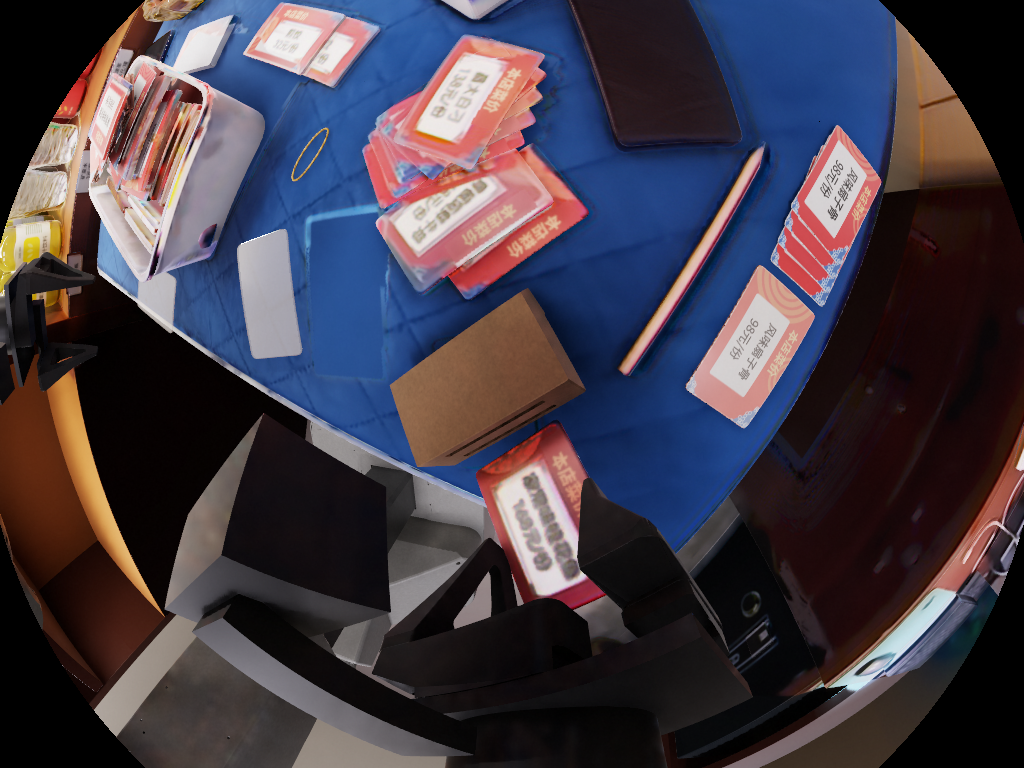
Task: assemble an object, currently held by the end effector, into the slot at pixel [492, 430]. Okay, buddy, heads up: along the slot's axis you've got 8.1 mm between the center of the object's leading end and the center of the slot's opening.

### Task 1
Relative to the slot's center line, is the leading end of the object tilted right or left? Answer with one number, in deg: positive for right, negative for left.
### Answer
1
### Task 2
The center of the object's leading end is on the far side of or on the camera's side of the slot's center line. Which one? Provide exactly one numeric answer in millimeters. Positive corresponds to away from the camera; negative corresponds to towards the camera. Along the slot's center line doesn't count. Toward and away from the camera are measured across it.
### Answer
19.1
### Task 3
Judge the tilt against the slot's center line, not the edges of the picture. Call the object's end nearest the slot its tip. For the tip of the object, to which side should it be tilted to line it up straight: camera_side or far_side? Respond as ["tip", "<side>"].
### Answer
["tip", "camera_side"]
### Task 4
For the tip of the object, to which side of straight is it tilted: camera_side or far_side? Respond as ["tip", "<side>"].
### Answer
["tip", "far_side"]
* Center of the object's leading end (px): [514, 447]
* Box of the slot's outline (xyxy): [444, 400, 545, 456]
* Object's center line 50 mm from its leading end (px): [552, 531]
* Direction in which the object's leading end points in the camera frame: [-0.35, -0.73, 0.59]
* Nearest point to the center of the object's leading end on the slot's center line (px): [499, 445]
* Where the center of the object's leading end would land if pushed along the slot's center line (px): [508, 433]
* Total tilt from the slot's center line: 17 deg
